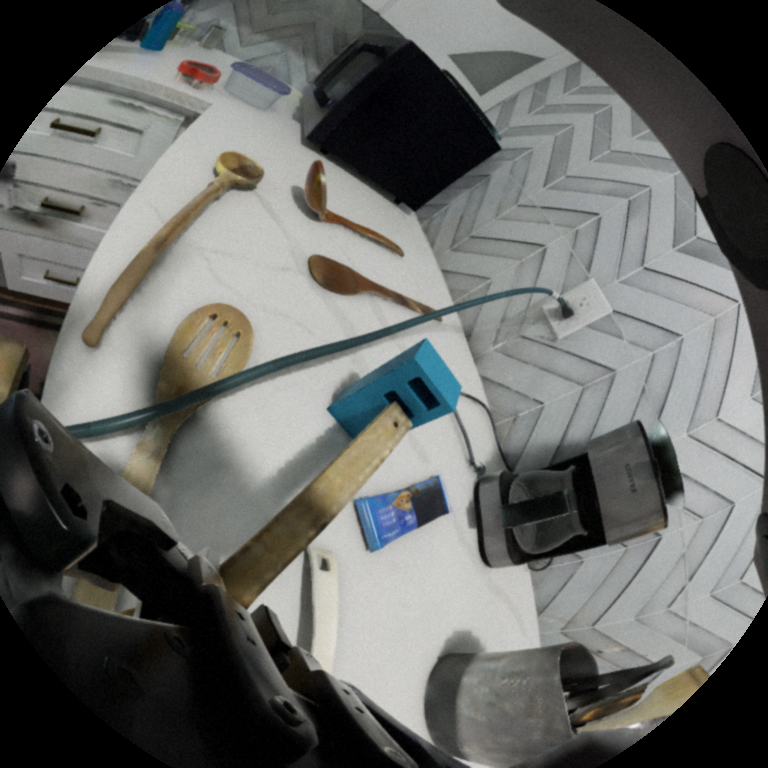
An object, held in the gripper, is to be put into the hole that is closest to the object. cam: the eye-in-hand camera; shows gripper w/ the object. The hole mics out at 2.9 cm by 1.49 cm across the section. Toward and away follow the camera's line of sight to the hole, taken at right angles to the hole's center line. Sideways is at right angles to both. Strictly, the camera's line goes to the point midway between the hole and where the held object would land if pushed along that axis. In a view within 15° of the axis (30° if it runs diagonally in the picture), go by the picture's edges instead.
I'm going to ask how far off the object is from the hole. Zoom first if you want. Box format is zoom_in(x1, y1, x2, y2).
zoom_in(320, 360, 450, 490)
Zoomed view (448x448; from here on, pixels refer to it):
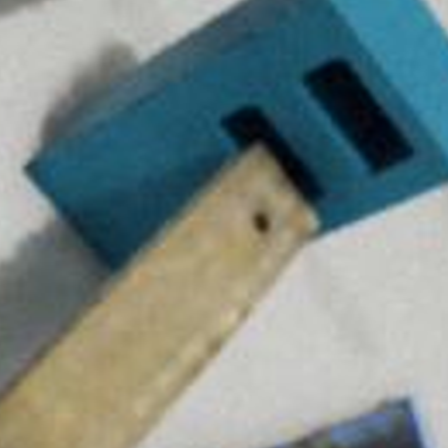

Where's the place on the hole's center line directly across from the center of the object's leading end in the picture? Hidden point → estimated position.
[259, 176]

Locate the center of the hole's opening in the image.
[268, 160]

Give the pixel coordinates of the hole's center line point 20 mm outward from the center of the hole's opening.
[238, 212]

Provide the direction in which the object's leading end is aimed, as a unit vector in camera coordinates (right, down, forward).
[0.46, -0.36, 0.81]

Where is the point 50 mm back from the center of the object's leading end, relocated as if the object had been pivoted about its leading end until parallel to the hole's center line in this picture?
[197, 340]

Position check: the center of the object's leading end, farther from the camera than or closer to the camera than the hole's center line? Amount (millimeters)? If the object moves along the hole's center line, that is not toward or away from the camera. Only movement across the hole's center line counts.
Farther, 0.6 mm

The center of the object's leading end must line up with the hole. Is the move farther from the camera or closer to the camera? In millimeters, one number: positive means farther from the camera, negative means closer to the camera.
-0.6

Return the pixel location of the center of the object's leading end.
[278, 189]

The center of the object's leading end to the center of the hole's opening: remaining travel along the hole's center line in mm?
6.3 mm

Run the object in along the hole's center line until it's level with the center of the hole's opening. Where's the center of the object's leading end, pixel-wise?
[287, 173]

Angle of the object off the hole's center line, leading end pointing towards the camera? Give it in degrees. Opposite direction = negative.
-6

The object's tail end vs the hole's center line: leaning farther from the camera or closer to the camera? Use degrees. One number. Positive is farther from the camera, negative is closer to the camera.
-6
